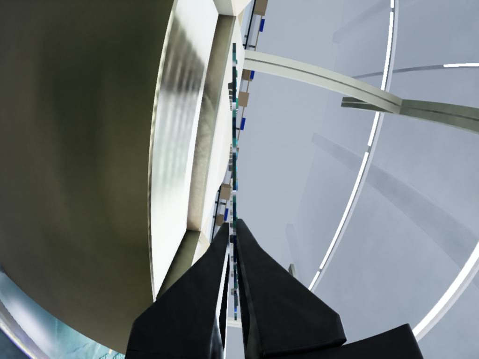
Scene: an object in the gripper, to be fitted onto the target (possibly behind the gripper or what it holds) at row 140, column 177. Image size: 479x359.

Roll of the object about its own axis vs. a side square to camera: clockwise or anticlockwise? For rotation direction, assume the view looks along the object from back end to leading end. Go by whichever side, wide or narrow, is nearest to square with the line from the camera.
Anticlockwise
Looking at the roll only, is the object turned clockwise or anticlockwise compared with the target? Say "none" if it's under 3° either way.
Clockwise
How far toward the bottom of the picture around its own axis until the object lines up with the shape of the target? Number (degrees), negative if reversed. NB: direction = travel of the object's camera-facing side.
7
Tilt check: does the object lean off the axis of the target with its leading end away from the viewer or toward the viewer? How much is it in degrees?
Toward, 1°
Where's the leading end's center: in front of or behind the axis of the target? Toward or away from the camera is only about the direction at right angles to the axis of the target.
In front
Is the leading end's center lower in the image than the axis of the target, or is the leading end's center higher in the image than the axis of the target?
Lower
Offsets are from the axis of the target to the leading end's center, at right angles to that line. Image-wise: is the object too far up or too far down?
Too far down
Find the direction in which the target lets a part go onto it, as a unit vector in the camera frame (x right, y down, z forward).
[-0.98, -0.18, -0.02]
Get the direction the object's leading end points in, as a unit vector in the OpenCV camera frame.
[-1.00, 0.01, -0.03]
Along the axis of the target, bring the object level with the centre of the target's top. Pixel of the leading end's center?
[168, 164]
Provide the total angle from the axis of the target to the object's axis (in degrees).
11°
